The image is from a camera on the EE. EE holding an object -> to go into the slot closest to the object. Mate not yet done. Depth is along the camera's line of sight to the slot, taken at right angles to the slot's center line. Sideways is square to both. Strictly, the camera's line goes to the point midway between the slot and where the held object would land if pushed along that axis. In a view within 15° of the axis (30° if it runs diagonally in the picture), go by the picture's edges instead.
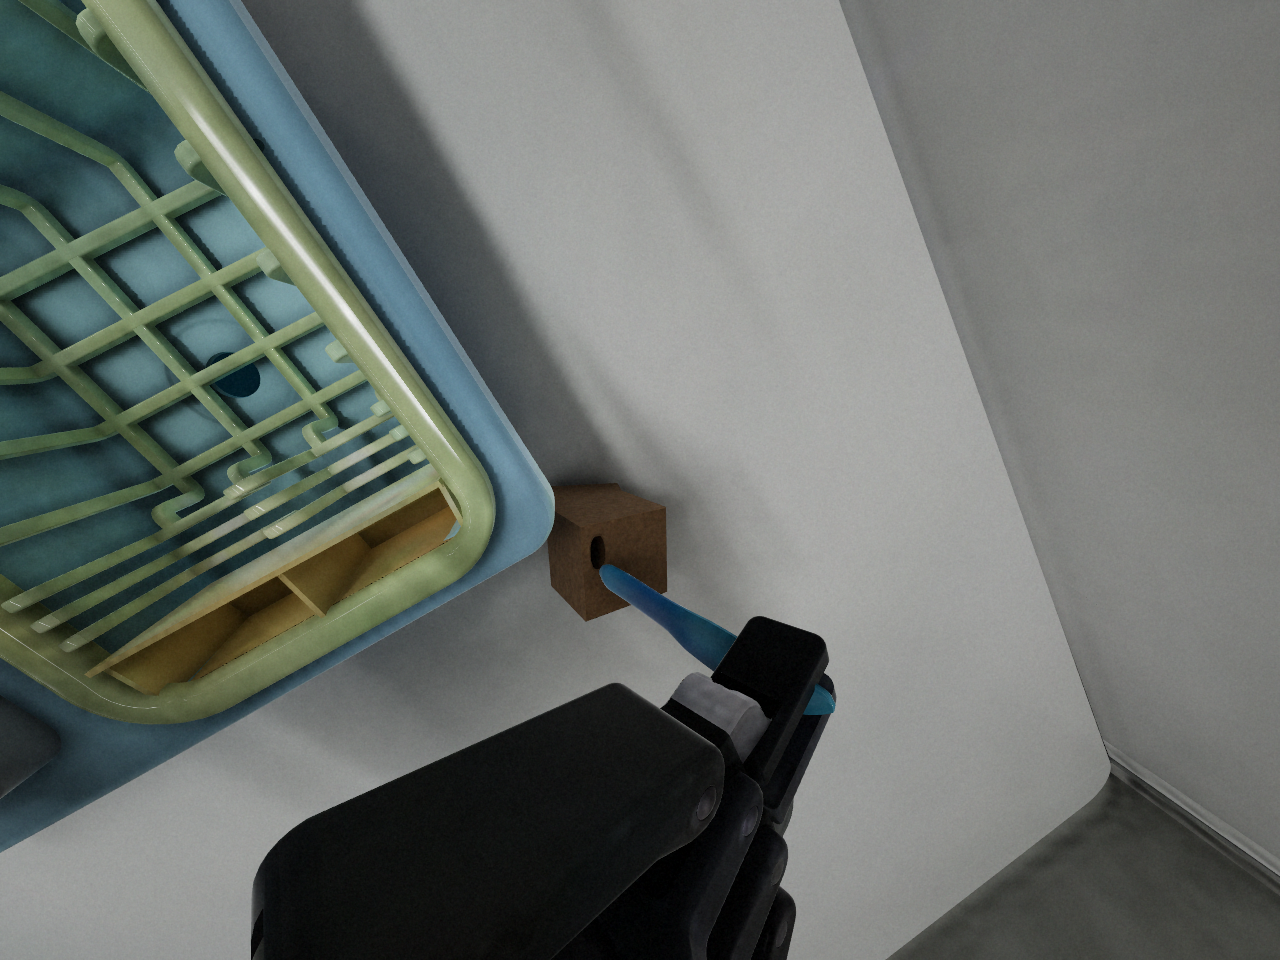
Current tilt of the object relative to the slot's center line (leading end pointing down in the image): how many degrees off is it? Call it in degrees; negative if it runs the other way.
3

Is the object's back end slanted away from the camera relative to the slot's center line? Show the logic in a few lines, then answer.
If it were straight, the object would be seen about 36° from end-on
It's seen about 39° from end-on
Its back end leans 39 - 36 = 3° away from the camera, so its leading end points toward the camera
Answer: yes

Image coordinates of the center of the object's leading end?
[601, 571]

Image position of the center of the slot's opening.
[597, 552]

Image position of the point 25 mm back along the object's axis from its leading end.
[635, 593]

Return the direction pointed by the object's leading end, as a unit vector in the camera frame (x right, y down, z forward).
[-0.61, -0.17, 0.78]

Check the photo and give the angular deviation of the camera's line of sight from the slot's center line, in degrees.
34

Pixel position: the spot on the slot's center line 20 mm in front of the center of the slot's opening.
[620, 568]

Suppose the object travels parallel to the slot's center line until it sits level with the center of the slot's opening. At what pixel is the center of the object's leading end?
[593, 566]
